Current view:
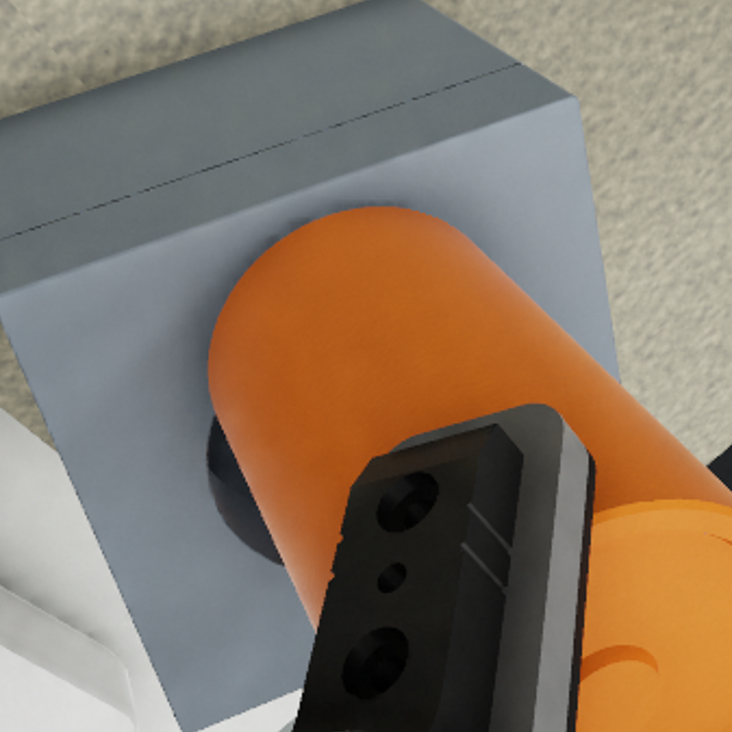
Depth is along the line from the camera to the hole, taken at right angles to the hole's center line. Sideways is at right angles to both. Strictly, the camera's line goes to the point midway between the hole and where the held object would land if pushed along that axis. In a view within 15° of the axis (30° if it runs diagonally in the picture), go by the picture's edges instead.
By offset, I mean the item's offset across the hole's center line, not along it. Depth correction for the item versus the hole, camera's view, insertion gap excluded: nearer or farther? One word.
farther
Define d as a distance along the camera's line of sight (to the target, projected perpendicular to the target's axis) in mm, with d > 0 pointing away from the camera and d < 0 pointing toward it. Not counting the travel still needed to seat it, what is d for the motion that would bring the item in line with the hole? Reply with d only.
16.9
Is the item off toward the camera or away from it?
toward
